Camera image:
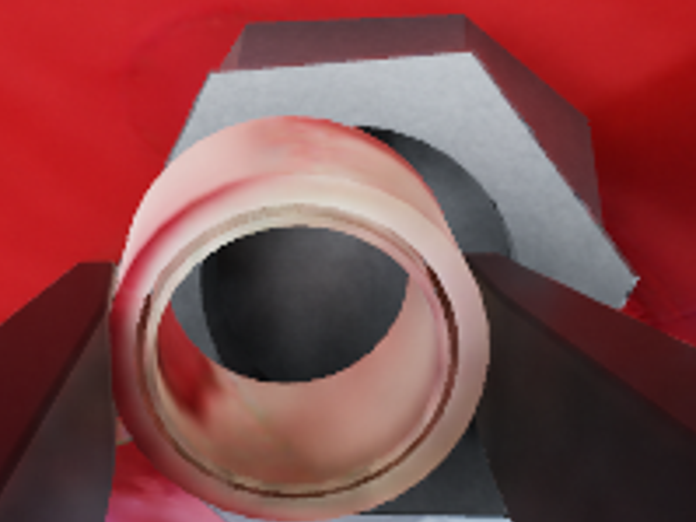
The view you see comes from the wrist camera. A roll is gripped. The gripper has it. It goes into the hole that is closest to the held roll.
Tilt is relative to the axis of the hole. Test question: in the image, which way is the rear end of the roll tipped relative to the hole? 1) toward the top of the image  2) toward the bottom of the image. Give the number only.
2

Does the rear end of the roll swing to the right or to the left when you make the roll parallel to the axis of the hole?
Left

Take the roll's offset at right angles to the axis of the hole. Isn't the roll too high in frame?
Yes

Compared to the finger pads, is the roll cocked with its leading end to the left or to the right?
Right

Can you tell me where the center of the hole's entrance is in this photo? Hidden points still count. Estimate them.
[355, 286]

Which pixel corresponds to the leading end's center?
[286, 271]

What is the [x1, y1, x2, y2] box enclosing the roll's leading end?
[126, 114, 451, 415]

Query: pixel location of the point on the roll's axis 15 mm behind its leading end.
[295, 342]

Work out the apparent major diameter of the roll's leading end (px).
325 px

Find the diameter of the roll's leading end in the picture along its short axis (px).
300 px

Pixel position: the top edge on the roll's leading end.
[289, 114]

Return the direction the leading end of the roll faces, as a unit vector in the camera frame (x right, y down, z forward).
[0.07, -0.27, 0.96]

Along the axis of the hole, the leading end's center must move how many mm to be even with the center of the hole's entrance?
Unclear when looking along the axis: probably 0 to 11 mm. A side view would settle it.

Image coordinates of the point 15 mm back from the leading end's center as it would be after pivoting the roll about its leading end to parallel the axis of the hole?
[268, 299]

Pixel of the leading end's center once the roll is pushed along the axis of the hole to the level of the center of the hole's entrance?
[294, 259]

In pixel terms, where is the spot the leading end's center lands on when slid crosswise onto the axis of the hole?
[351, 300]
